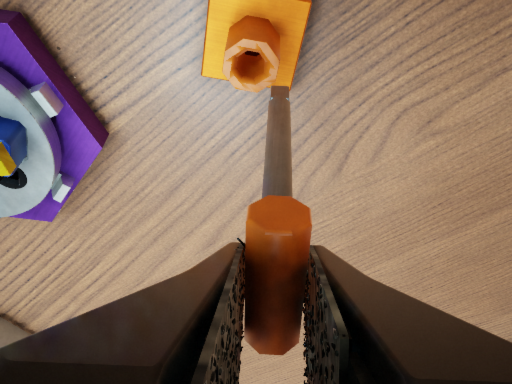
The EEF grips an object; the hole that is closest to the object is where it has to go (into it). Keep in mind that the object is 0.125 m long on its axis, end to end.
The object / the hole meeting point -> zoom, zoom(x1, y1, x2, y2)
zoom(180, 0, 360, 180)
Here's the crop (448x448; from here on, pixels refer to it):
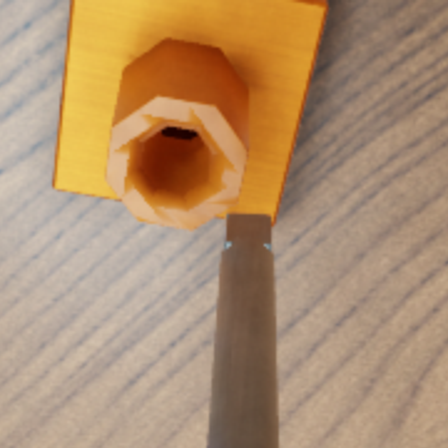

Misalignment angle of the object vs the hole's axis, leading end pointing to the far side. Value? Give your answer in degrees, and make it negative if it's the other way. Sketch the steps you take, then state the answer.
If it were straight, the object would be seen about 29° from end-on
It's seen about 22° from end-on
Its tail end leans 29 - 22 = 7° to the near side, so its leading end points to the far side
So: 7

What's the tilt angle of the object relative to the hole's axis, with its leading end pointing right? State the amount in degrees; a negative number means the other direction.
1

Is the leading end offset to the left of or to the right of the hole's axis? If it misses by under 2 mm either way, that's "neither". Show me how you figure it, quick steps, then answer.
Leading end at x=247, y=229, hole at x=175, y=166
Gap along the axis ≈ 15.8 mm
Pushed straight in, it lands at x=248, y=187
Its miss has a component of 73.3 px right
Scale that way ≈ 5.29 px/mm
Offset = 73.3 / 5.29 = 13.9 mm
So: Right

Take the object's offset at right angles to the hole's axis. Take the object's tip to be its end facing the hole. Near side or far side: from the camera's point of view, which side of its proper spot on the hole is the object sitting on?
Far side

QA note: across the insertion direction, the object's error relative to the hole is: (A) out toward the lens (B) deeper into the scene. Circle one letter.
B

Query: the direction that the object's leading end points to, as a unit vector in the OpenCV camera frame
[0.05, -0.56, 0.83]

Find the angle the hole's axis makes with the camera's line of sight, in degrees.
27 degrees

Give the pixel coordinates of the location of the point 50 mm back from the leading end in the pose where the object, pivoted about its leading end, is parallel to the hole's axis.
x=247, y=398

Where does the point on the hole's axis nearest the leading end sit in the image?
x=171, y=207
